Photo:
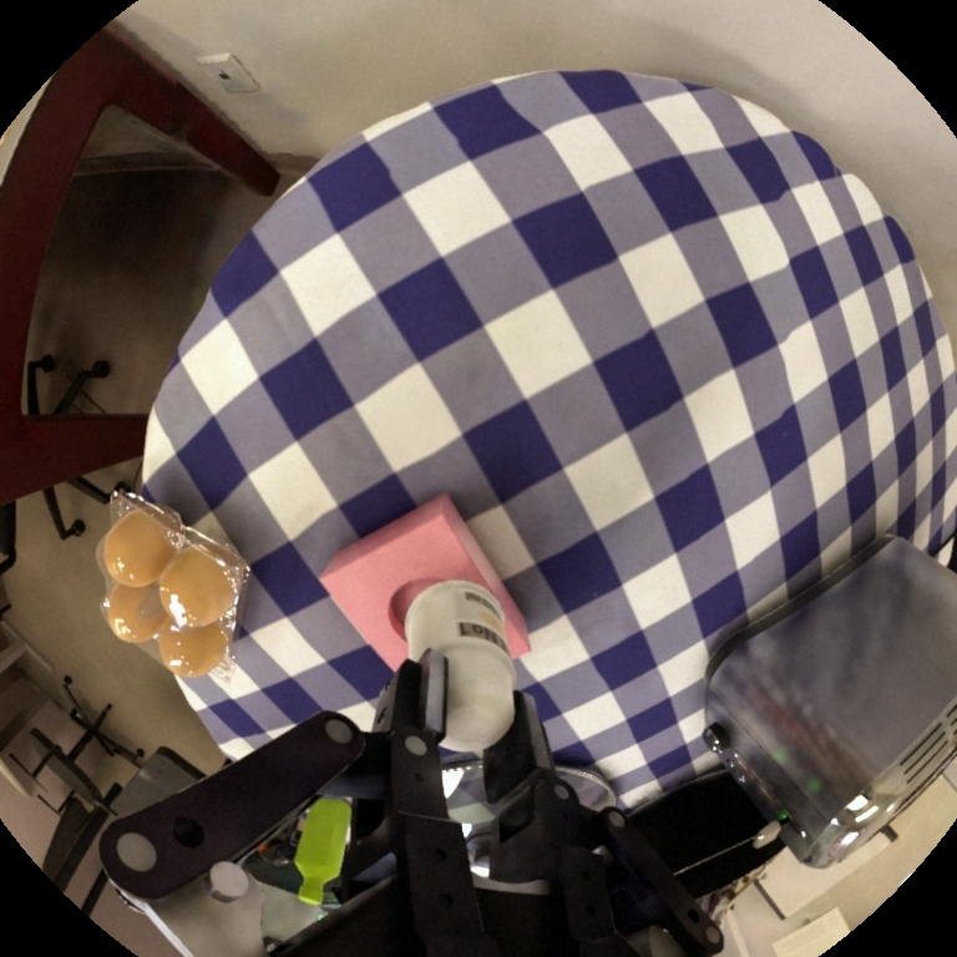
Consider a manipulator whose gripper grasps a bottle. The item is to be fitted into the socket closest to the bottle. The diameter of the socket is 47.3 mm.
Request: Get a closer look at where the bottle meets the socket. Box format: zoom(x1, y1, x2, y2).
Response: zoom(240, 500, 640, 900)
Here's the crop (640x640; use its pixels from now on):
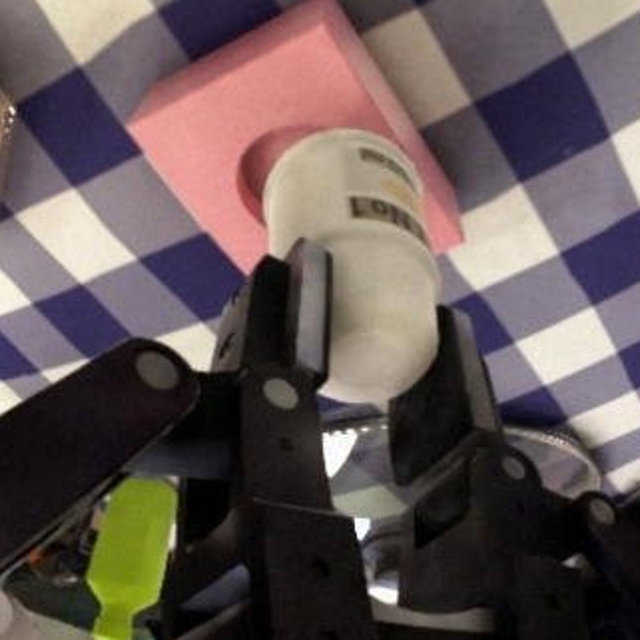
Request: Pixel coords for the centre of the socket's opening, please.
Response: (307, 186)
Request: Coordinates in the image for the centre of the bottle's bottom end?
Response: (343, 201)
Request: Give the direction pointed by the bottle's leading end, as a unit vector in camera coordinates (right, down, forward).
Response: [-0.11, -0.09, 0.99]
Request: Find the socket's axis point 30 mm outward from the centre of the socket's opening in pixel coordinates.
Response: (299, 244)
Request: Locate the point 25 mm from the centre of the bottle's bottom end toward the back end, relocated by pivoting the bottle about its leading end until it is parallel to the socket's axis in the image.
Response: (340, 258)
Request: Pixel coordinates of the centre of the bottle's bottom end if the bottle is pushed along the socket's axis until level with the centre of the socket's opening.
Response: (345, 157)
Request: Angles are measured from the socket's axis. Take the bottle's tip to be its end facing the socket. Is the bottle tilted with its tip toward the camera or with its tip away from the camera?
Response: It's tilted 10.7° with its tip away from the camera.
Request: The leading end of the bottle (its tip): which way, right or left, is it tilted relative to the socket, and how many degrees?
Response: Left, 3.8°
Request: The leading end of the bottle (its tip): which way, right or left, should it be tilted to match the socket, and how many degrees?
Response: Right, 3.8°
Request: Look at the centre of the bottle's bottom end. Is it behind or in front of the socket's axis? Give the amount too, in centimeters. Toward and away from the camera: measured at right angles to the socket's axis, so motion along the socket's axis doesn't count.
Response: 1.25 cm in front
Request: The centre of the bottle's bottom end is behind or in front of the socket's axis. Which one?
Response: in front
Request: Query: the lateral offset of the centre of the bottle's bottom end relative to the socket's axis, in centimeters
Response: 1.69
